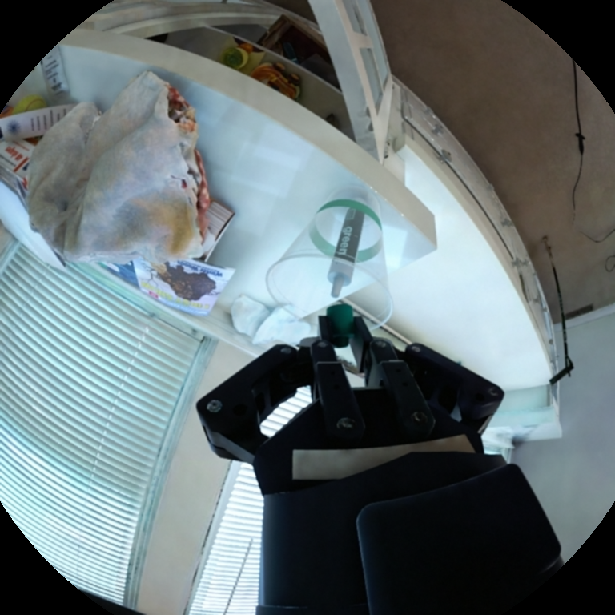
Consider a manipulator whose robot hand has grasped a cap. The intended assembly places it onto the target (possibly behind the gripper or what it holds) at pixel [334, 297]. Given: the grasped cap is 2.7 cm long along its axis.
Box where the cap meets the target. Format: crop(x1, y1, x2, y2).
crop(280, 260, 380, 360)
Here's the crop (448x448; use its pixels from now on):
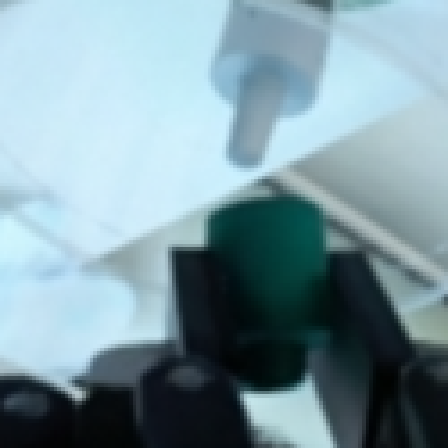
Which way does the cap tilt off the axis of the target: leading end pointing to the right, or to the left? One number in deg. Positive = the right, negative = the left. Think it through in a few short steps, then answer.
Leading end at (263,213)
20 mm back along its center line: (269,340)
If it were straight, that would be at (233,329)
The difference has a component of 38.2 px to the right
At about 6.79 px/mm, that's 38.2 / 6.79 = 5.6 mm
Its back end leans asin(5.6 / 20) = 16° that way, so its leading end points to the left
Answer: -16
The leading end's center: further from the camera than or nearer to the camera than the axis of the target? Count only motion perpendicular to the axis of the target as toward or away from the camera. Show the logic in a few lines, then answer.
Leading end at (263,213), target at (241,166)
Gap along the axis ≈ 4.3 mm
Pushed straight on, it lands at (270,190)
Its miss has a component of 15.4 px further from the camera
Scale that way ≈ 3.4 px/mm
Offset = 15.4 / 3.4 = 4.5 mm
Answer: further
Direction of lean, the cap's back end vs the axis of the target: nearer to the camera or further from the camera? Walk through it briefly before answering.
If it were straight, the cap would be seen about 60° from end-on
It's seen about 70° from end-on
Its back end leans 70 - 60 = 10° further from the camera, so its leading end points nearer to the camera
Answer: further
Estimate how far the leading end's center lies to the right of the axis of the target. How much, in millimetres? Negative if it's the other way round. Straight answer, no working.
5.2
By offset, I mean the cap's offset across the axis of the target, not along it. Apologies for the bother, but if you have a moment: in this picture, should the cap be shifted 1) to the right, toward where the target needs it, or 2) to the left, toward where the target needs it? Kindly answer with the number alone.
2
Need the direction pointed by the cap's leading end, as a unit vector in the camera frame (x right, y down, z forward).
[0.00, -0.94, 0.34]
